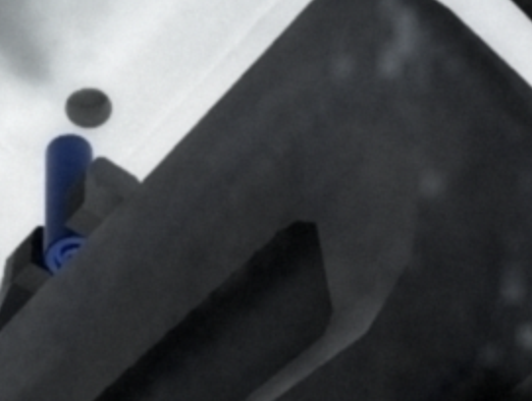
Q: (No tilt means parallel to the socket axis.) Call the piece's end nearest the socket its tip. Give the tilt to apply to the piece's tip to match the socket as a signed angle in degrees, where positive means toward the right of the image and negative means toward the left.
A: +4°
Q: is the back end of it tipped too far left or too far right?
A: right
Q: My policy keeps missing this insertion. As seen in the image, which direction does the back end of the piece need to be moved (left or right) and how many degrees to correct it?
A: Left, 4 degrees
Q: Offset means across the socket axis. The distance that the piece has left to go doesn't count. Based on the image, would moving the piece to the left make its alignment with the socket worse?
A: Yes
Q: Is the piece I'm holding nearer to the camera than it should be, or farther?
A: It's farther than it should be.
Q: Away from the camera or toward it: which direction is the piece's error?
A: Away from the camera.
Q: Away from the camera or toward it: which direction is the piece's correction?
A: Toward the camera.
